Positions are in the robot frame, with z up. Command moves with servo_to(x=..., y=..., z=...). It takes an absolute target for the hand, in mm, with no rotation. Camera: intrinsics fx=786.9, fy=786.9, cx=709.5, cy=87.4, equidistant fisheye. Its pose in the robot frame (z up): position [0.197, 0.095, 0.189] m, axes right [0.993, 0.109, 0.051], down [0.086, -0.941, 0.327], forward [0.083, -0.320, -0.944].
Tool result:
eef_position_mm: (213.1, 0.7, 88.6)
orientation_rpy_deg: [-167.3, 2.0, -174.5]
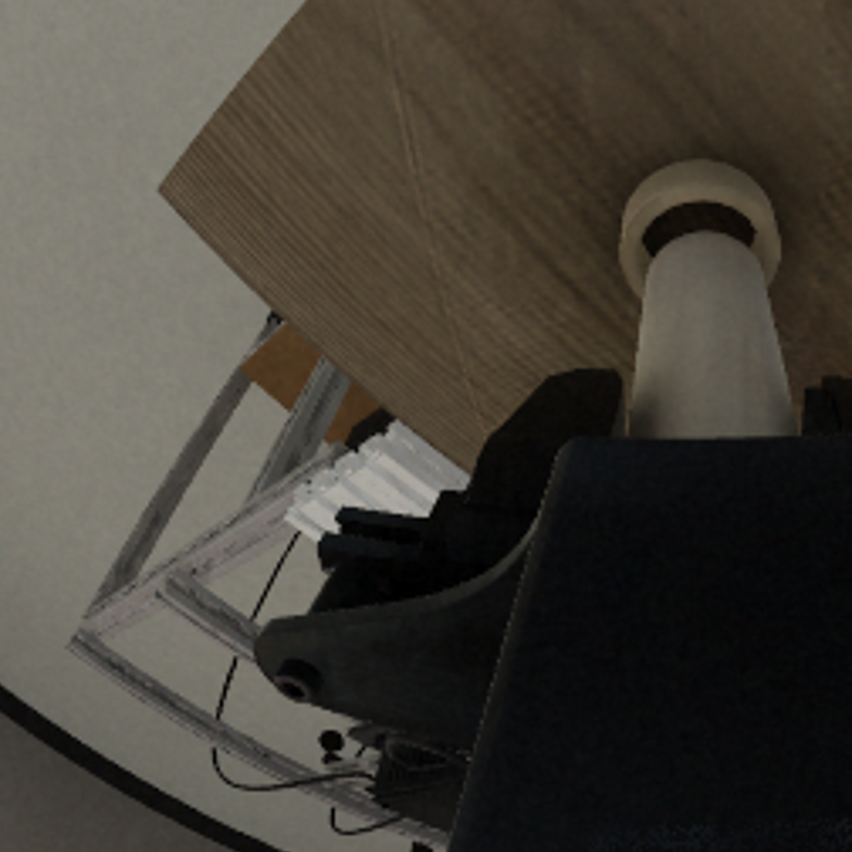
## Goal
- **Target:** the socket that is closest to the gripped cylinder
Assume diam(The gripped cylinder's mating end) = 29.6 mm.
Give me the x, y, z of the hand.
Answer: (213.1, 0.7, 88.6)

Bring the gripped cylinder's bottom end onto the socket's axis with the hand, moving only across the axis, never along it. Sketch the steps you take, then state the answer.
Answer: Now at (213.1, 0.7, 88.6)
Move by (-1.0, 3.3, 0.0)
x: 213.1 - 1.0 = 212.1
y: 0.7 + 3.3 = 4.0
z: 88.6 + 0.0 = 88.6
Final answer: servo_to(x=212.1, y=4.0, z=88.6)
